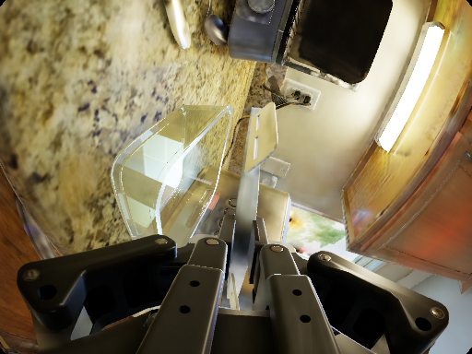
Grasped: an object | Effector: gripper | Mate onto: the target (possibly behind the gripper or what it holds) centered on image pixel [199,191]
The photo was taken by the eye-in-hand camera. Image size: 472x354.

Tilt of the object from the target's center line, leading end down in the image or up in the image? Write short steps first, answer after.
Leading end at (239, 206)
20 mm back along its center line: (257, 208)
If it were straight, that would be at (256, 213)
The difference has a component of 4.2 px up in the image
At about 0.92 px/mm, that's 4.2 / 0.92 = 4.6 mm
Its rear end leans asin(4.6 / 20) = 13° that way, so its leading end points down in the image
Final answer: Down
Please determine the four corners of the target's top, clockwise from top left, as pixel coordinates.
(236, 98), (215, 192), (169, 280), (149, 190)
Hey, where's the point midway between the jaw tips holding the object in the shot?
(241, 231)
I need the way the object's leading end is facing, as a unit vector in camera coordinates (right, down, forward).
[-0.99, -0.12, 0.05]
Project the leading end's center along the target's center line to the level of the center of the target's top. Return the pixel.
(199, 191)
